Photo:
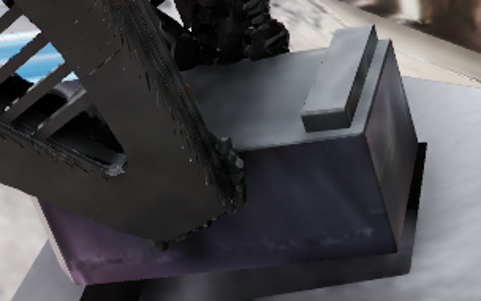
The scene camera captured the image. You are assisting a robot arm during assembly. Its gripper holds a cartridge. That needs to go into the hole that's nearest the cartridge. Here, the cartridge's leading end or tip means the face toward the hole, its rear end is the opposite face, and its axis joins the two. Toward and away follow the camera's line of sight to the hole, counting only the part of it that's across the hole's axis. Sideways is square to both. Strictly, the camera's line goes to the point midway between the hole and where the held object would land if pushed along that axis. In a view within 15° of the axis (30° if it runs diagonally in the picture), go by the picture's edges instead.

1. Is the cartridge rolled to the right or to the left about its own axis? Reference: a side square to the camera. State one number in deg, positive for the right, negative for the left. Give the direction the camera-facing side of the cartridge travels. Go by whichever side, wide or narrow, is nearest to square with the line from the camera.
-28

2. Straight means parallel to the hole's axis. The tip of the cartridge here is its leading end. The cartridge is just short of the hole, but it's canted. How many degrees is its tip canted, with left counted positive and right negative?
+7°

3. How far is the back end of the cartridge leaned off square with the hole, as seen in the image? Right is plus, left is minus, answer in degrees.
7°

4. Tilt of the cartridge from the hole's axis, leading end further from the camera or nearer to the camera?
nearer

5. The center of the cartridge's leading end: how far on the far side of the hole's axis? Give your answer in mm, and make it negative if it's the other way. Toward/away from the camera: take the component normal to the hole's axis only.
0.0

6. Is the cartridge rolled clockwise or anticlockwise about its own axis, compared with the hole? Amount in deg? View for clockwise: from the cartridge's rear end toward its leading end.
anticlockwise, 1°
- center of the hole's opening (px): [246, 231]
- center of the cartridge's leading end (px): [236, 212]
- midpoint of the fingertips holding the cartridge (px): [237, 160]
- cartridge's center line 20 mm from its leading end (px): [198, 105]
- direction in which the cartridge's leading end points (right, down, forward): [0.27, 0.90, 0.34]
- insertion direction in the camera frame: [0.36, 0.84, 0.39]
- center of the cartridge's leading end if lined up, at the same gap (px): [236, 212]
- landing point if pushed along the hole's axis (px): [246, 231]
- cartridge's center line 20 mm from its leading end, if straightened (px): [185, 114]
